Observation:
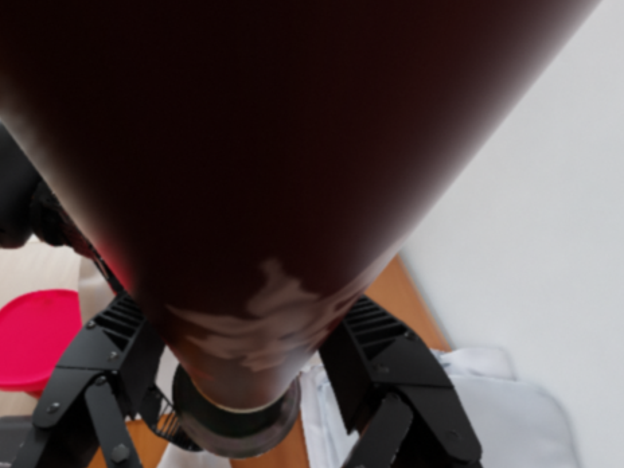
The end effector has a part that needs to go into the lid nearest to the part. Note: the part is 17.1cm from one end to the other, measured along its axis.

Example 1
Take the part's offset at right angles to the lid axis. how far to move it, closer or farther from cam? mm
closer, 8.2 mm
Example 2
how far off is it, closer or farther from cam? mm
farther, 8.2 mm
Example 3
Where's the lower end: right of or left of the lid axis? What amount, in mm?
3.4 mm right
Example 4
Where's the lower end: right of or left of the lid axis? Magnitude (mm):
3.4 mm right
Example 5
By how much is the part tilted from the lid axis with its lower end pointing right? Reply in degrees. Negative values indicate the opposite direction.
+0.2
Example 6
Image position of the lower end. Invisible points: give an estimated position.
(240, 361)
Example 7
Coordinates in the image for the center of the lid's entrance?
(235, 382)
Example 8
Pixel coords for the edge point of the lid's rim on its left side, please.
(184, 381)
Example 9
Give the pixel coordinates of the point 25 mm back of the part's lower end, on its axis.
(240, 344)
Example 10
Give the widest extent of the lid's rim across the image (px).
104
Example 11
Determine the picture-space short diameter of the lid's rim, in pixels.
100
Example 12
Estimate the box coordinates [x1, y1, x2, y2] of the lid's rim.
[184, 337, 287, 438]
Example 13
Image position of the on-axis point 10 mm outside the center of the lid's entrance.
(235, 377)
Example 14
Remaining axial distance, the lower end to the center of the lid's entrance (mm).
Can't tell exactly from this far: probably 3 to 23 mm. A closer look would settle it.
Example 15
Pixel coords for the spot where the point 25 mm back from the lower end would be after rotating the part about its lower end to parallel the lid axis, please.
(240, 344)
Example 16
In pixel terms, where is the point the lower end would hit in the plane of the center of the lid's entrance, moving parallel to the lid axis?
(240, 371)
